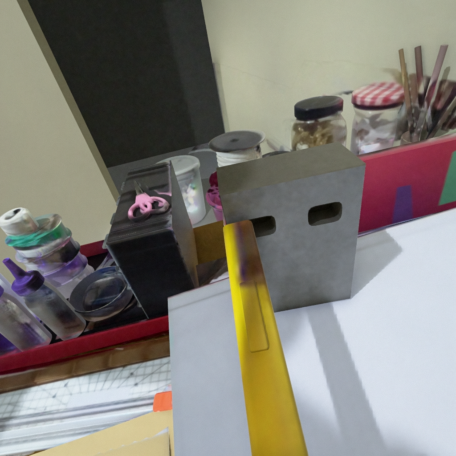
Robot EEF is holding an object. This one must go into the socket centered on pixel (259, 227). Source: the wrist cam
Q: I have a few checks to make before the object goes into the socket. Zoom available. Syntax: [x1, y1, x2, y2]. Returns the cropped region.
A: [150, 130, 330, 310]
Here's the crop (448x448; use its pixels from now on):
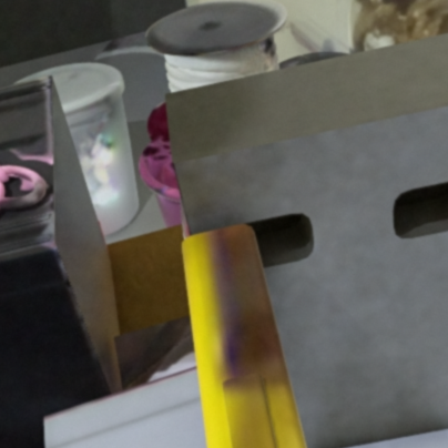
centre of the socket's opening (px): [271, 242]
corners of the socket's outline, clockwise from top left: [225, 227], [310, 209], [315, 257], [234, 273]
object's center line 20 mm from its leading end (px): [233, 320]
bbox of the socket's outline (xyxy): [225, 209, 315, 273]
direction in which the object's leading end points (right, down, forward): [-0.10, -0.69, 0.72]
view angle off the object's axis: 44°
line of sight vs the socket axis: 37°
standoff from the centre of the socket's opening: 7 mm
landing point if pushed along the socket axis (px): [214, 219]
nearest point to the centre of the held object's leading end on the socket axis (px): [277, 262]
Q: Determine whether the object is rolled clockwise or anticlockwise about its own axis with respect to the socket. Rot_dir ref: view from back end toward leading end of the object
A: anticlockwise
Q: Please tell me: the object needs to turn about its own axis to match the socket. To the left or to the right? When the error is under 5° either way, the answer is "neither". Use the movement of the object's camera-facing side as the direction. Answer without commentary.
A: neither
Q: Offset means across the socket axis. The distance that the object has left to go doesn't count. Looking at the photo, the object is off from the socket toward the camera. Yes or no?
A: Yes
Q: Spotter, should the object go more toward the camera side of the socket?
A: No
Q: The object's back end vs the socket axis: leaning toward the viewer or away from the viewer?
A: away
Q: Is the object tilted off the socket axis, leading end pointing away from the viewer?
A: no
